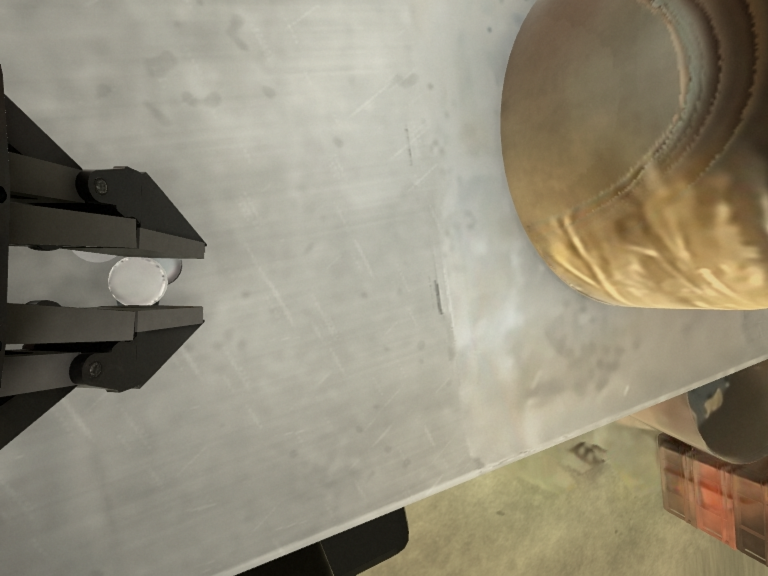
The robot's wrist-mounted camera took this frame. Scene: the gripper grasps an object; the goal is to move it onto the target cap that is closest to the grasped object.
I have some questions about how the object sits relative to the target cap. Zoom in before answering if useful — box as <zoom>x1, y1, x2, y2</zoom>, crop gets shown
<zoom>90, 210, 210, 330</zoom>
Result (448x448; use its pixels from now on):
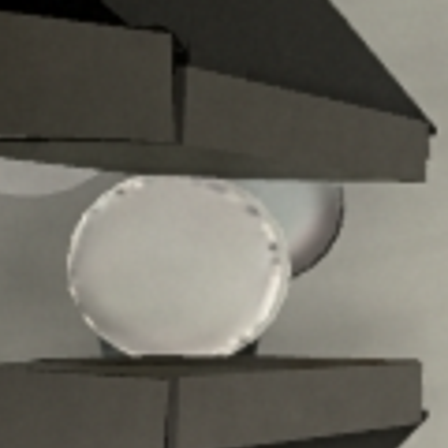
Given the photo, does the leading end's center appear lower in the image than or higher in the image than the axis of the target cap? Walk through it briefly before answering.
Leading end at (184, 267), target cap at (251, 202)
Gap along the axis ≈ 22.8 mm
Pushed straight on, it lands at (214, 257)
Its miss has a component of 54.0 px down in the image
Scale that way ≈ 8.79 px/mm
Offset = 54.0 / 8.79 = 6.1 mm
=> lower
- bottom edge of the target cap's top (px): (254, 287)
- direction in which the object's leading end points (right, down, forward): [-0.31, -0.04, 0.95]
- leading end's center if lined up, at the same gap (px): (225, 205)
